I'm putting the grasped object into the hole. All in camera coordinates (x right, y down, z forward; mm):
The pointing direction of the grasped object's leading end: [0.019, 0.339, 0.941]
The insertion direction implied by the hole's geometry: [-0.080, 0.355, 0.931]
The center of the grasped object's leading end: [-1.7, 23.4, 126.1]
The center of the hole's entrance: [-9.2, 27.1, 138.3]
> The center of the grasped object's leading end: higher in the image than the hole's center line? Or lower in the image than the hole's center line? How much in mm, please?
Lower, 0.9 mm
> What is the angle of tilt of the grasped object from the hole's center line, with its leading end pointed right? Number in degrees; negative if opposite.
+6
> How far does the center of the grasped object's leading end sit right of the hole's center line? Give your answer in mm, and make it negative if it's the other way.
+6.4
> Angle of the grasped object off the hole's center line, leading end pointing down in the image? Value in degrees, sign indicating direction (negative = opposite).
-1
